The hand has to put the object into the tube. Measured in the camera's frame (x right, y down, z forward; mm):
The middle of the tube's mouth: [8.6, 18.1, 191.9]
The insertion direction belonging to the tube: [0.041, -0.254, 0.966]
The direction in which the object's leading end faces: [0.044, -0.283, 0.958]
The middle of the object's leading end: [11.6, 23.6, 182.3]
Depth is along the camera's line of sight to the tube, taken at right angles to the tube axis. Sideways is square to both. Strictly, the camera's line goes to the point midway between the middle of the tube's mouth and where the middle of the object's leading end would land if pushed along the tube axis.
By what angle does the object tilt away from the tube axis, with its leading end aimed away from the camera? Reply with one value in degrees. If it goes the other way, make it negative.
-2
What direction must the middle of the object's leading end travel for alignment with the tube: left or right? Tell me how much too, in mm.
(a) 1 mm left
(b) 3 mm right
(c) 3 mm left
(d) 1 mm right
c
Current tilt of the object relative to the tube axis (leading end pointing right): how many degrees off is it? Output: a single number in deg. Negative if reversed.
0
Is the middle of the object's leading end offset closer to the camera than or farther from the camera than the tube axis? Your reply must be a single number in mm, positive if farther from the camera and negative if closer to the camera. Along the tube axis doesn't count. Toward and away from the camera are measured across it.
+3
